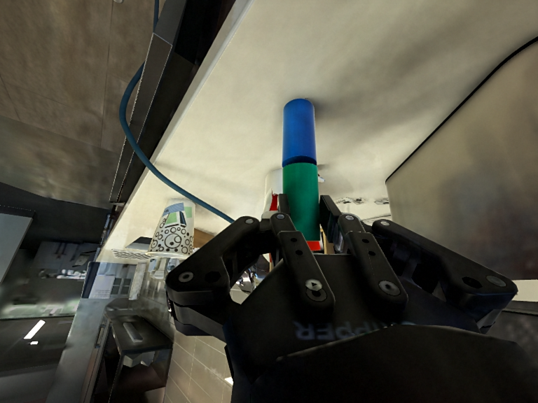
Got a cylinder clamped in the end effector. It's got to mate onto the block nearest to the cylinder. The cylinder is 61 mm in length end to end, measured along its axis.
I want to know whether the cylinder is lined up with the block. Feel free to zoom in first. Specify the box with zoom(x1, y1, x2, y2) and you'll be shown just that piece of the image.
zoom(240, 110, 380, 250)
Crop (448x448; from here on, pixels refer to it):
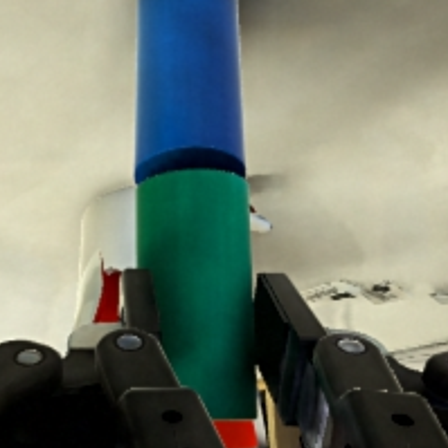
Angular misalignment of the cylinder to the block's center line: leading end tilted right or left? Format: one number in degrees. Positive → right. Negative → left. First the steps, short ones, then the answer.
Leading end at (191, 188)
50 mm back along its center line: (195, 376)
If it were straight, that would be at (194, 370)
The difference has a component of 1.6 px right
At about 4.13 px/mm, that's 1.6 / 4.13 = 0.4 mm
Its tail end leans asin(0.4 / 50) = 0° that way
Answer: 0
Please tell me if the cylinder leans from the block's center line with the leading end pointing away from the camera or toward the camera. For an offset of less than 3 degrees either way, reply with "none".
Toward
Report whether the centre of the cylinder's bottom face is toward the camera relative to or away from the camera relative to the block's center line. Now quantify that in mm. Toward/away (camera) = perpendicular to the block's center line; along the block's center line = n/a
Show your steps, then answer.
Leading end at (191, 188), block at (189, 178)
Gap along the axis ≈ 2.8 mm
Pushed straight on, it lands at (191, 179)
Its miss has a component of 0.9 px away from the camera
Scale that way ≈ 1.95 px/mm
Offset = 0.9 / 1.95 = 0.5 mm
Answer: Away, 0.5 mm
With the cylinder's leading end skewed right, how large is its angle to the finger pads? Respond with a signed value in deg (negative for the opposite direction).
-1
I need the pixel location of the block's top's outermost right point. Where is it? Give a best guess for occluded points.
(246, 175)
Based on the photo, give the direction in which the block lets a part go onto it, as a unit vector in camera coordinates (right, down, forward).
[0.04, -0.93, 0.36]
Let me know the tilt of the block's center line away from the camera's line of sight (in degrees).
59 degrees
